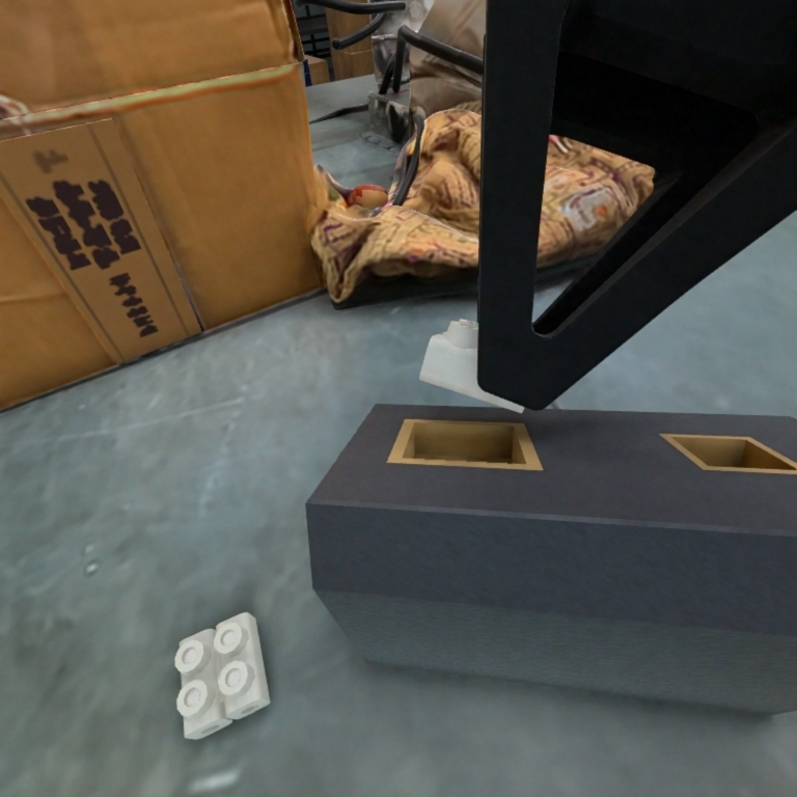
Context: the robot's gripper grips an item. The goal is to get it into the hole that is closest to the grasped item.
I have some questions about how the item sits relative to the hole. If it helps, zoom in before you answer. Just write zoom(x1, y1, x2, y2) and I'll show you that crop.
zoom(330, 270, 600, 540)
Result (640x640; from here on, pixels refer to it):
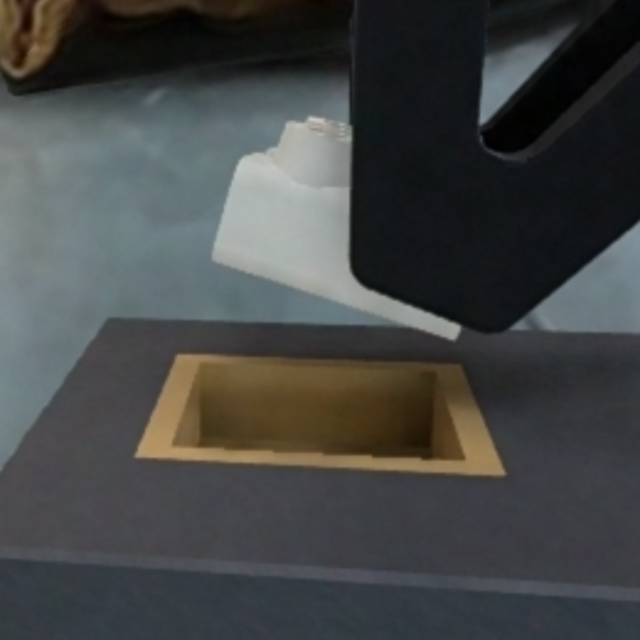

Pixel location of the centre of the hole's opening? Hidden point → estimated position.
(315,405)

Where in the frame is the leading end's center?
(343,282)

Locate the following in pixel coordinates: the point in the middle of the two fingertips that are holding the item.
(412,281)

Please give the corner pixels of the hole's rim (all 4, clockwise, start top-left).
(199,362), (436,371), (466,461), (170,446)

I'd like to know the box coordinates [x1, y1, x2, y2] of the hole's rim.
[170, 362, 466, 461]

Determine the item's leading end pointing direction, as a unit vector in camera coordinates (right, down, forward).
[-0.24, 0.92, 0.30]

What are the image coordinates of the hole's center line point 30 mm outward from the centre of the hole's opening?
(325,83)

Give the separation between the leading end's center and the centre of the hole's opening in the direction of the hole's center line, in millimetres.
9

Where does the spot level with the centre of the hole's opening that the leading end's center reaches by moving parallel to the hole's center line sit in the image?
(340,370)

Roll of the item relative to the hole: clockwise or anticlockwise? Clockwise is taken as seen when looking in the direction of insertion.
Clockwise

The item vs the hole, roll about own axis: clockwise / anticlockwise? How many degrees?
10 deg clockwise

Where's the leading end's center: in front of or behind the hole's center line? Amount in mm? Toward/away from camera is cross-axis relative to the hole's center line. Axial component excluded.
10 mm behind

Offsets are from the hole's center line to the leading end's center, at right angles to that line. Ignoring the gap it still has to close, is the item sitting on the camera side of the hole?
No

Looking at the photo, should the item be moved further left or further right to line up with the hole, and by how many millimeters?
Further left, 2 mm

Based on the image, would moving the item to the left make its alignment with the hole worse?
No

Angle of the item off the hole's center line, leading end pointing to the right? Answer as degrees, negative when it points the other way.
-15

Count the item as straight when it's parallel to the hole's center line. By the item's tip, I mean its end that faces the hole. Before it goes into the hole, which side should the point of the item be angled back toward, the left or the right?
It should be angled back toward the right.

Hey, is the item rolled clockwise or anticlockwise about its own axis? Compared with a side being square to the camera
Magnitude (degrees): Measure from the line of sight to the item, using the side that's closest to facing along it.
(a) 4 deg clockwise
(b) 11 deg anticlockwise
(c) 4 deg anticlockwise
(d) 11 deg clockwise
a
